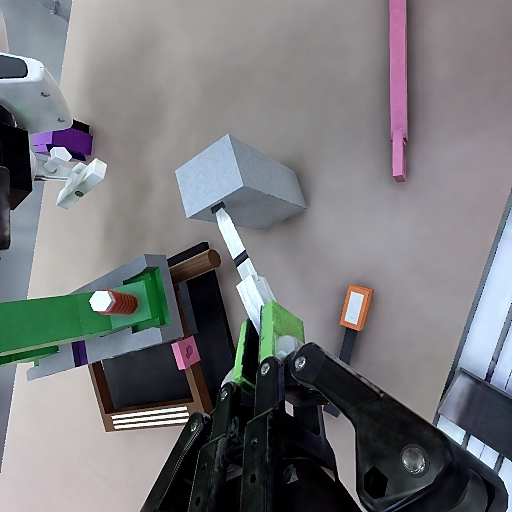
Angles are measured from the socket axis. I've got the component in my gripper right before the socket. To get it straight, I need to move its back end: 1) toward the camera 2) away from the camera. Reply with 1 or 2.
2
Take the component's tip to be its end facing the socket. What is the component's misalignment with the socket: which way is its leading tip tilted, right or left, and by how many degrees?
Left, 7 degrees
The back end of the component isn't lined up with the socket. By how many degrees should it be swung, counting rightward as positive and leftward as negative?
-7°
